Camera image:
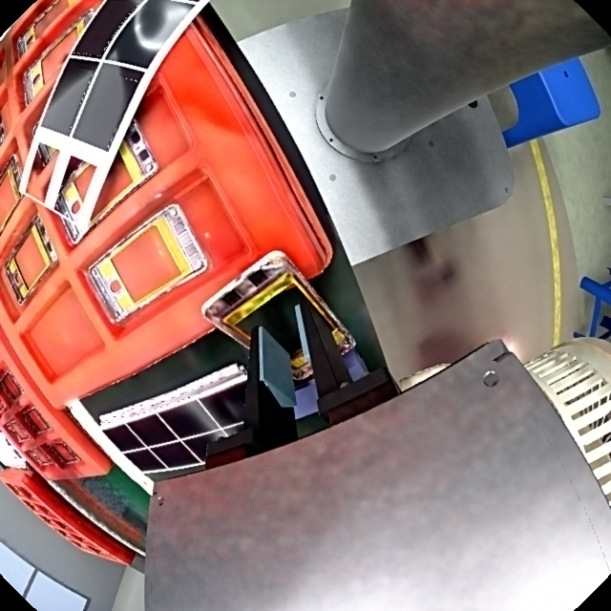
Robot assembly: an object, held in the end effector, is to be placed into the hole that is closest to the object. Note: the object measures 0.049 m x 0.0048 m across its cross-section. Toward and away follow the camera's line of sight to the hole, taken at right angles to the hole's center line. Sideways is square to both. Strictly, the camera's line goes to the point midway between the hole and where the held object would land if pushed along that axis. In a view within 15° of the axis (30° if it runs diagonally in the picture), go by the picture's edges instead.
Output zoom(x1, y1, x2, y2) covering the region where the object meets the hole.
zoom(200, 150, 470, 420)
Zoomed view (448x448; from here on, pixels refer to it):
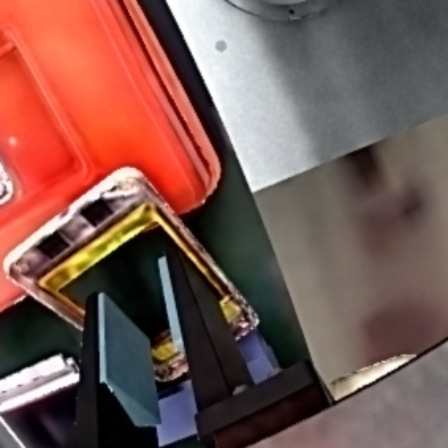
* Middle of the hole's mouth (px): (174, 376)
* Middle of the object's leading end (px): (210, 350)
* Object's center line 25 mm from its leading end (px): (182, 326)
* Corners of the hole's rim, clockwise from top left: (122, 389), (226, 345), (231, 361), (124, 406)
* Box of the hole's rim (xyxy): [122, 345, 231, 406]
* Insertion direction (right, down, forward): [0.42, 0.61, 0.67]
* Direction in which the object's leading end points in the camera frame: [0.48, 0.52, 0.70]
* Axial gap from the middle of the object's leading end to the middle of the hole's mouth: 10.0 mm
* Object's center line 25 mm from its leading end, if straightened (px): (186, 320)
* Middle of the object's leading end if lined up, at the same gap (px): (164, 367)
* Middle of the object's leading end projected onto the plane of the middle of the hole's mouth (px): (219, 361)
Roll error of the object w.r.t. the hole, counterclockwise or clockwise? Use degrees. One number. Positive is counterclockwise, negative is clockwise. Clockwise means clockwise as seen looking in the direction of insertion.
7
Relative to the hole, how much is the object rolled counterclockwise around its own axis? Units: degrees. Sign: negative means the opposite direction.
7
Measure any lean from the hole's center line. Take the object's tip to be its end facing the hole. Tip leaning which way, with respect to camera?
Away from the camera.
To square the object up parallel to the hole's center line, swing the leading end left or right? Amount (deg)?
6 degrees left
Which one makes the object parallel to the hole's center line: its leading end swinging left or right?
Left
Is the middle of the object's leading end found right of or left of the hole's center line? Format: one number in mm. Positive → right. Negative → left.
19.1
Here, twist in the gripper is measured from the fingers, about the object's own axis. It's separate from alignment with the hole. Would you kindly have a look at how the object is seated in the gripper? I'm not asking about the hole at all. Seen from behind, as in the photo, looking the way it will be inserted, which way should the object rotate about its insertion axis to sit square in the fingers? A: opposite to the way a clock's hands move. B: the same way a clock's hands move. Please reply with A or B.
B
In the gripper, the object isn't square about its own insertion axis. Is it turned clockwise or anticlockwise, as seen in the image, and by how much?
anticlockwise, 6°
